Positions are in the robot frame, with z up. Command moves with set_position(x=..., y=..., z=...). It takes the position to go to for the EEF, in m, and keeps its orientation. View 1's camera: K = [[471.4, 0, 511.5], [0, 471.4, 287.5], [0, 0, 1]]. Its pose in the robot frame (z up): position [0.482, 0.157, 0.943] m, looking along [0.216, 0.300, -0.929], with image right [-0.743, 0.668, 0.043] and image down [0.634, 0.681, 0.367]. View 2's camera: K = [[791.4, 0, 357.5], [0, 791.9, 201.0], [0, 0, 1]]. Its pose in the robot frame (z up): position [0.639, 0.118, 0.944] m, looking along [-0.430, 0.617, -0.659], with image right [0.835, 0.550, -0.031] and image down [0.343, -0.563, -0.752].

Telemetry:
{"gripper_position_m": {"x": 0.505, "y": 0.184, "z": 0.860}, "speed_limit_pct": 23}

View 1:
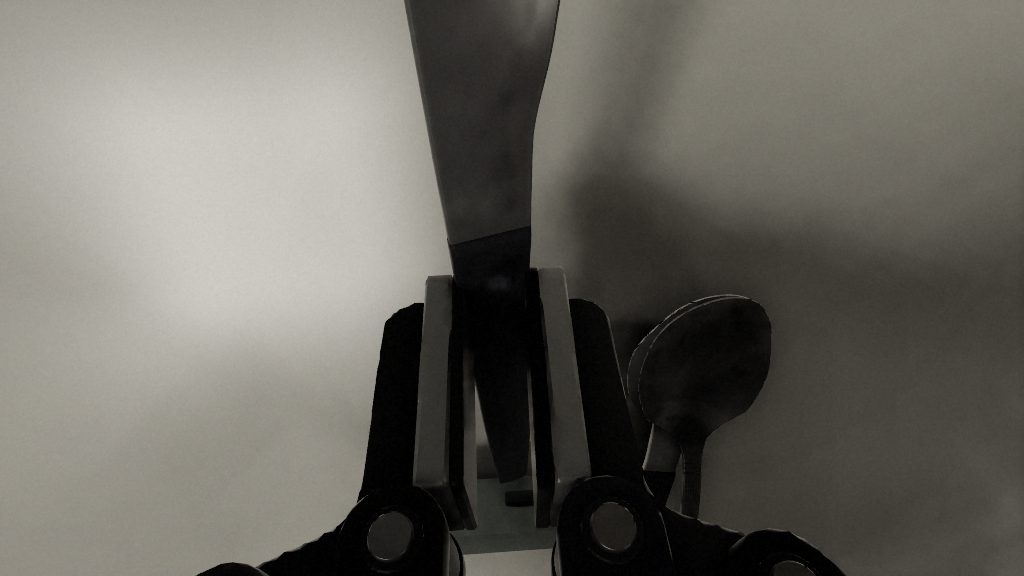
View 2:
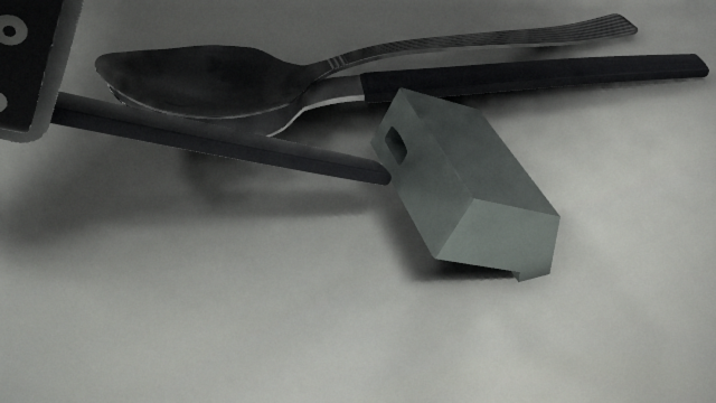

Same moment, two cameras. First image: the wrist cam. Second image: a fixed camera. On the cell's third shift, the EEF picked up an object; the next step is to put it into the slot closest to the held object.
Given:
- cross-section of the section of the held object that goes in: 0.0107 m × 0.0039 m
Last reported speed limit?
23%
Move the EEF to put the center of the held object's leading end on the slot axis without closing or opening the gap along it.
set_position(x=0.505, y=0.188, z=0.866)
